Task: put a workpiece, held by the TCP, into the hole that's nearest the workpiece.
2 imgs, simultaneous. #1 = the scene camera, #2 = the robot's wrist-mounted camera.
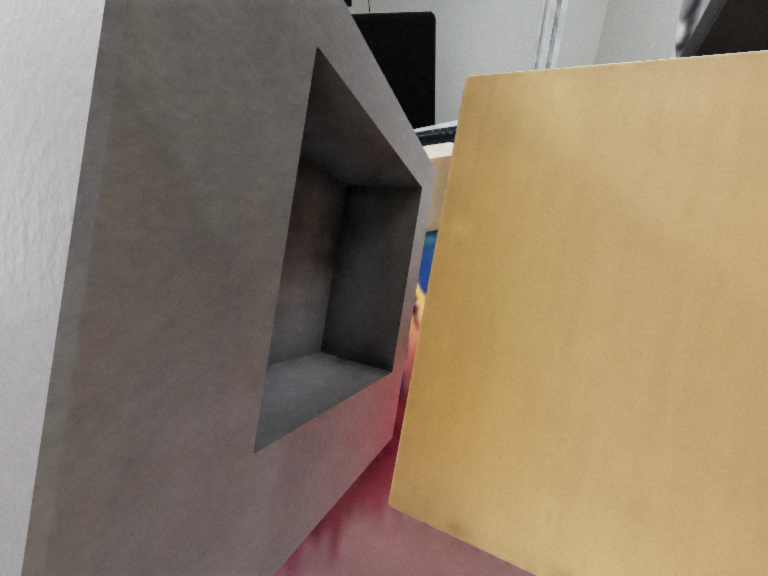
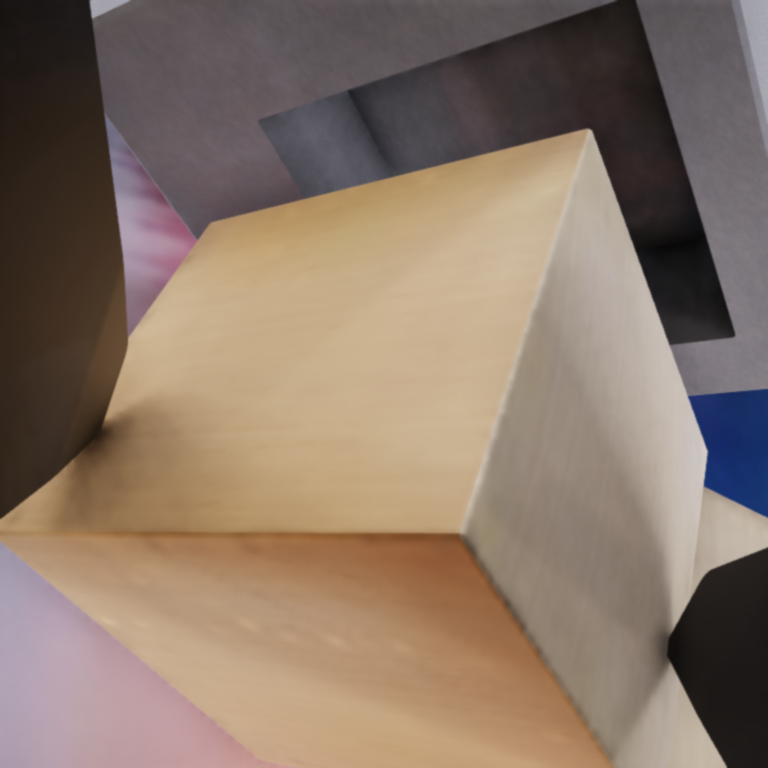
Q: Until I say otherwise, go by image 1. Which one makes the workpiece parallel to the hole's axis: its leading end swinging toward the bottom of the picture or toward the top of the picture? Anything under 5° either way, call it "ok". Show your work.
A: Leading end at (457, 297)
30 mm back along its center line: (618, 326)
If it were straight, that would be at (619, 323)
The difference has a component of 3.0 px toward the bottom of the picture
At about 5.36 px/mm, that's 3.0 / 5.36 = 0.6 mm
Its back end leans asin(0.6 / 30) = 1° that way, so its leading end points toward the top of the picture
Final answer: ok

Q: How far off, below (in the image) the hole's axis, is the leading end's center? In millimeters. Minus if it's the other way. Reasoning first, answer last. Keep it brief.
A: Leading end at (457, 297), hole at (369, 271)
Gap along the axis ≈ 20.8 mm
Pushed straight in, it lands at (373, 283)
Its miss has a component of 11.6 px toward the bottom of the picture
Scale that way ≈ 4.13 px/mm
Offset = 11.6 / 4.13 = 2.8 mm
Final answer: 2.8

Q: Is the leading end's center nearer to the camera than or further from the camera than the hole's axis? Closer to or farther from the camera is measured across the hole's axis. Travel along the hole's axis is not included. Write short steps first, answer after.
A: Image 1: leading end at (457, 297), hole at (369, 271)
Image 2: leading end at (460, 337), hole at (498, 229)
Let g be the gap along the axis, d the offset away from image 1's camera, and s the offset downward in image 1
s ≈ 2.8 mm
In image 1 it looks 20.4 mm out along the axis: 0.9 g + 0.43 d - 0.01 s = 20.4
In image 2 it looks 0.1 mm across the axis (right is positive): 0.62 d - 0.78 s = 0.1
Solving: g = 20.9 mm, d = 3.7 mm
Final answer: Further

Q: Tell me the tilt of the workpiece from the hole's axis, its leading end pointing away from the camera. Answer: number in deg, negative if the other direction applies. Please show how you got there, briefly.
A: Leading end at (457, 297)
30 mm back along its center line: (618, 326)
If it were straight, that would be at (619, 323)
The difference has a component of 0.0 px nearer to the camera
At about 1.83 px/mm, that's 0.0 / 1.83 = 0.0 mm
Its back end leans asin(0.0 / 30) = 0° that way
Final answer: 0
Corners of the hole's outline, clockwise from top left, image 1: (316, 45), (422, 187), (392, 372), (252, 454)
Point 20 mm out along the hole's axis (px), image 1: (453, 283)
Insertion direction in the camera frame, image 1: [-0.91, -0.15, 0.37]
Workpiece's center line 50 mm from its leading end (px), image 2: (347, 633)
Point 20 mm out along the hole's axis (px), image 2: (468, 312)
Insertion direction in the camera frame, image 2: [0.30, -0.72, 0.62]
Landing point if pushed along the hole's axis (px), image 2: (491, 250)
